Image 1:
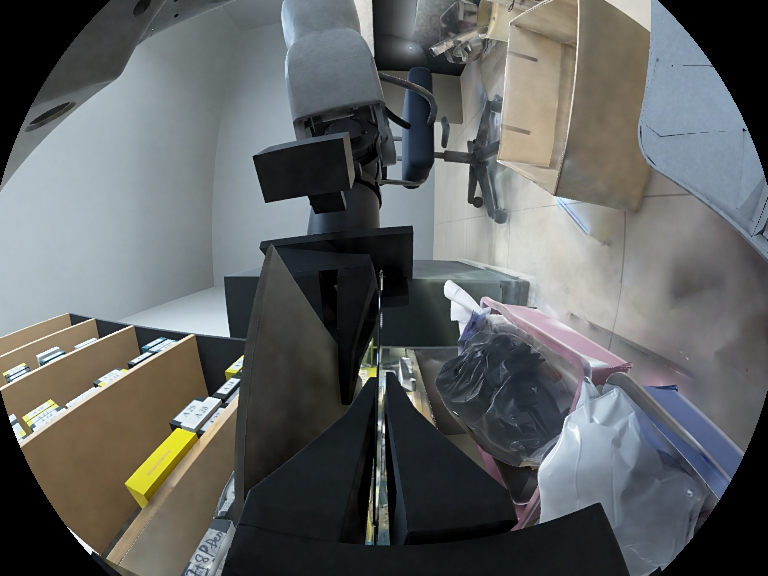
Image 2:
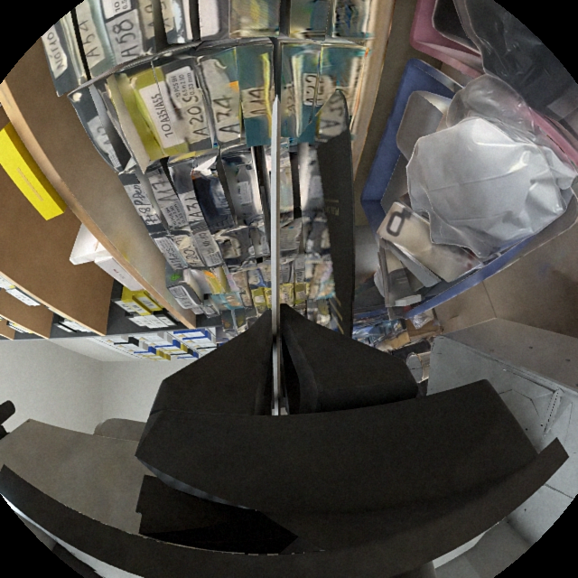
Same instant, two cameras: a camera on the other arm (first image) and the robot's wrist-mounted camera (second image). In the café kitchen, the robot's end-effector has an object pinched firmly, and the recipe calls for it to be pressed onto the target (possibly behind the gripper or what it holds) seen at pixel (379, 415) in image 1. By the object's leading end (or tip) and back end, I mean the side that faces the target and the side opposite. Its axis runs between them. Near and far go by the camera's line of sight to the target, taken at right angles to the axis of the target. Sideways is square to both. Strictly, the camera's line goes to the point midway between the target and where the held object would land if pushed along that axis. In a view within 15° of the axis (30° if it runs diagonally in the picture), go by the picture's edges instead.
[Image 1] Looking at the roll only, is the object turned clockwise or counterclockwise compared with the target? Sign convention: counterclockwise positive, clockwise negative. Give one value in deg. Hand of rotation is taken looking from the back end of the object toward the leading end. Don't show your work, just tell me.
0
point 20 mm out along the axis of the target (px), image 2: (282, 314)
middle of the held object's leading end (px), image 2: (277, 325)
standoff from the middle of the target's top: 22.7 mm
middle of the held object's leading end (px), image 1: (338, 418)
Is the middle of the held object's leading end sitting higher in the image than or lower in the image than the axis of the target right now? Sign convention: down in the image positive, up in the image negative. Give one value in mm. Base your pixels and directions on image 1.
2.8
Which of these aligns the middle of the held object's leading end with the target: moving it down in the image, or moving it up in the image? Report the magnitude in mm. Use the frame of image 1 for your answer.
2.8 mm up
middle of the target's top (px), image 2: (321, 308)
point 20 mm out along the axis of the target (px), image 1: (345, 413)
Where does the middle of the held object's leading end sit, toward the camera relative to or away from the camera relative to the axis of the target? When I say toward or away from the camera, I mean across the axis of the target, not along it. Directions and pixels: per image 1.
toward
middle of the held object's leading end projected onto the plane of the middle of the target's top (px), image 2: (319, 319)
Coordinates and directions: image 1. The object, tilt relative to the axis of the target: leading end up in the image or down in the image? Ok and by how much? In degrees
4 degrees up
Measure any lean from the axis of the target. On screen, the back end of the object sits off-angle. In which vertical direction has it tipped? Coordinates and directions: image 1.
Down
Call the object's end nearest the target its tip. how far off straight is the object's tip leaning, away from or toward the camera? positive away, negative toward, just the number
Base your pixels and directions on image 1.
-5°
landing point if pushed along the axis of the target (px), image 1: (378, 419)
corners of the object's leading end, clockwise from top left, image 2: (282, 98), (282, 480), (277, 390), (276, 150)
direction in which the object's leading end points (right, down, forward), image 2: [1.00, -0.01, 0.07]
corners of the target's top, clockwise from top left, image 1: (380, 258), (380, 379), (378, 469), (373, 537)
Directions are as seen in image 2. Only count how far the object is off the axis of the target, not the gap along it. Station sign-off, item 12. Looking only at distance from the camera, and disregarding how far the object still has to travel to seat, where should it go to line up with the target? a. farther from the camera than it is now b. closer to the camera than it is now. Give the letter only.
b
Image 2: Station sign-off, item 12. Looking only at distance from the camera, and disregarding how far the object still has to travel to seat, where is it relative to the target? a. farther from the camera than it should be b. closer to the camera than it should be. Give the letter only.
a
